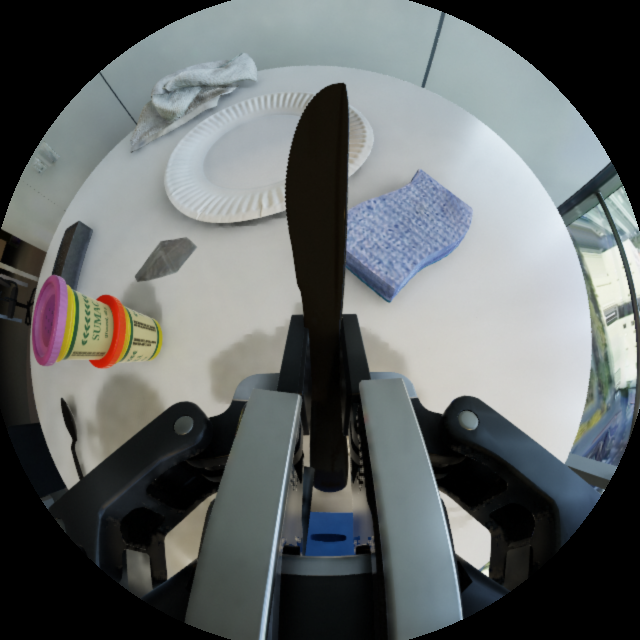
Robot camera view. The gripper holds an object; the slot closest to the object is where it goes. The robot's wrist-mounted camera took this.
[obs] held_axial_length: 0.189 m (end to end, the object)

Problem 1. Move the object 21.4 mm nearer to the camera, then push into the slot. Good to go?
Yes. It's already straight, so go ahead.
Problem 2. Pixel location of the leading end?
(329, 491)
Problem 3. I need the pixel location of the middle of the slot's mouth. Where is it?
(328, 537)
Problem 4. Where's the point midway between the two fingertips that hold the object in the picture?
(324, 337)
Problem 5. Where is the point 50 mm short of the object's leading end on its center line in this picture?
(329, 435)
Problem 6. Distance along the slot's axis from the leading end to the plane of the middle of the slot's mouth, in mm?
27.1 mm
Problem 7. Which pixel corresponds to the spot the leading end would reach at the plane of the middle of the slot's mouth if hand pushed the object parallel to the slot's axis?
(328, 510)
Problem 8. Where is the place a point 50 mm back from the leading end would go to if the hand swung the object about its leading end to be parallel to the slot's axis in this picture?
(330, 434)
